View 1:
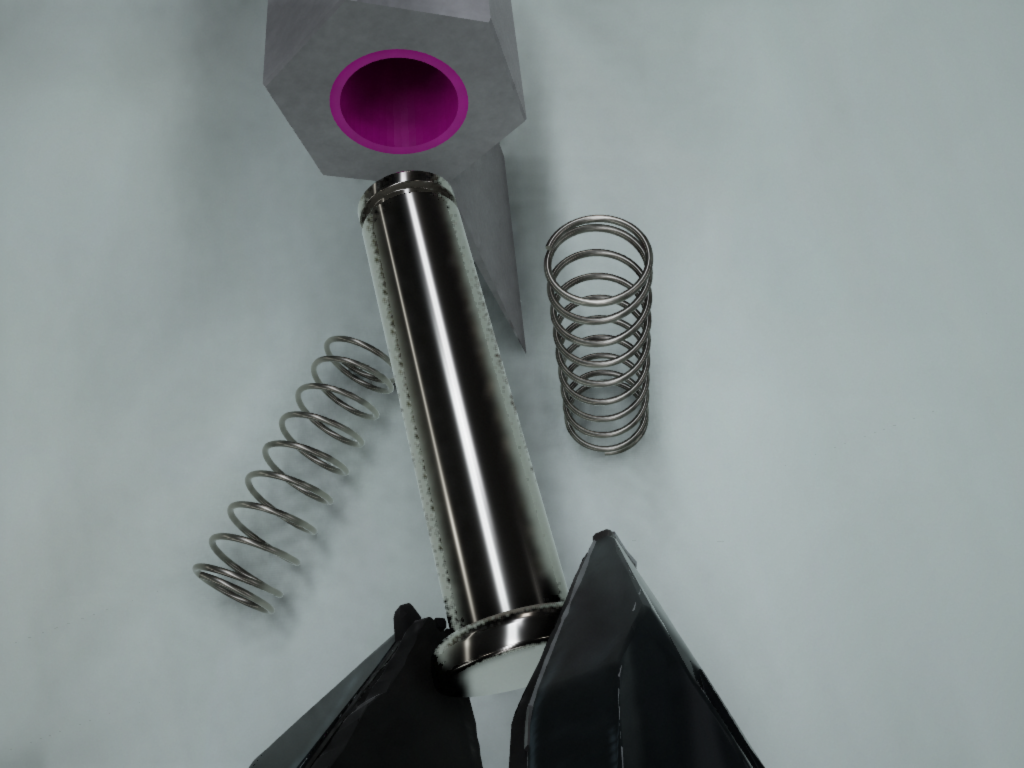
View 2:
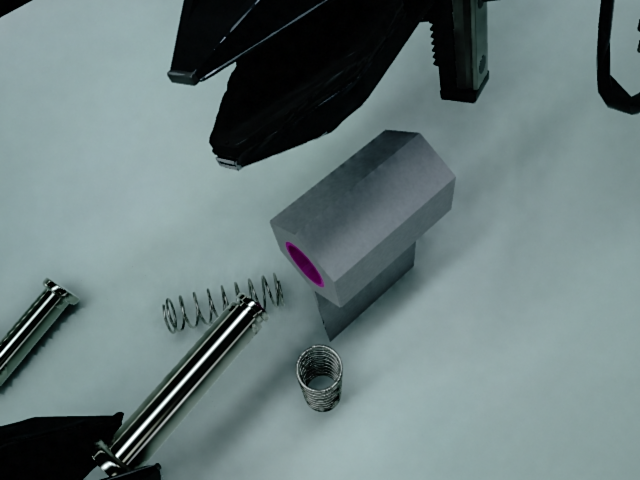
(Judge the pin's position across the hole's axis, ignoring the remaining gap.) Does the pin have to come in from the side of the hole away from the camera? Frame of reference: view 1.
No
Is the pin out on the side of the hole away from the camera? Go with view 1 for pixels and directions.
No
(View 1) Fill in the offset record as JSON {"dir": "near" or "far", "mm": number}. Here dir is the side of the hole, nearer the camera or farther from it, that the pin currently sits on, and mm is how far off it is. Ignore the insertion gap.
{"dir": "near", "mm": 3}
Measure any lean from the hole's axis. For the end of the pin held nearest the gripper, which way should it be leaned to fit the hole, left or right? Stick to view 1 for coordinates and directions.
left
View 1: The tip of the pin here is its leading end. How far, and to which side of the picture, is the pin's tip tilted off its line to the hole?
9° to the left
